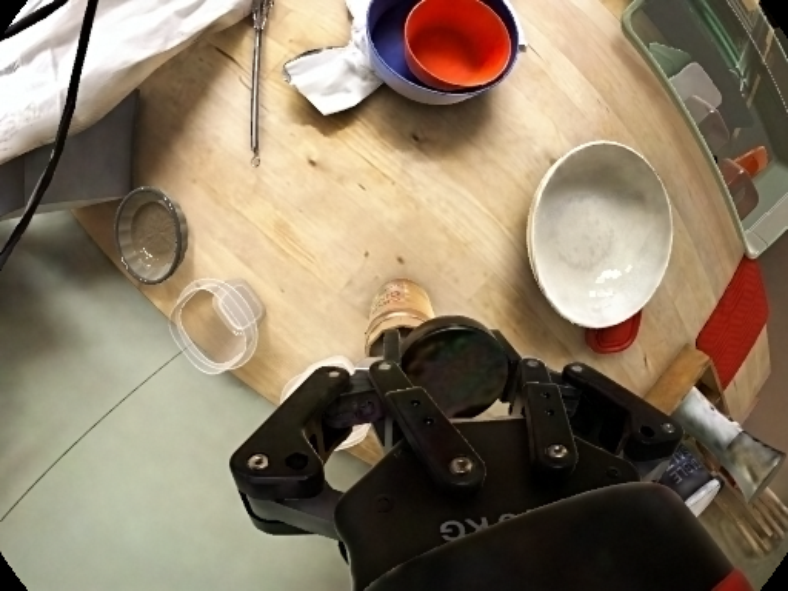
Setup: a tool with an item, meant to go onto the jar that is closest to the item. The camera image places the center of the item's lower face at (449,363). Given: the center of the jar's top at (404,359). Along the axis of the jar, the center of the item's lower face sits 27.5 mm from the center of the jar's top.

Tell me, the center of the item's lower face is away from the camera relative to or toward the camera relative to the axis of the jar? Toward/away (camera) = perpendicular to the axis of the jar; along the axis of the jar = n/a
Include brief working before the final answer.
Leading end at (449,363), jar at (404,359)
Gap along the axis ≈ 27.5 mm
Pushed straight on, it lands at (441,338)
Its miss has a component of 13.0 px toward the camera
Scale that way ≈ 1.65 px/mm
Offset = 13.0 / 1.65 = 7.9 mm
So: toward
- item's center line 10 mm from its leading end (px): (453,374)
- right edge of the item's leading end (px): (500,351)
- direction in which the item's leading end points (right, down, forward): [0.00, -0.29, 0.96]
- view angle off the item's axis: 31 degrees
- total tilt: 1 degree
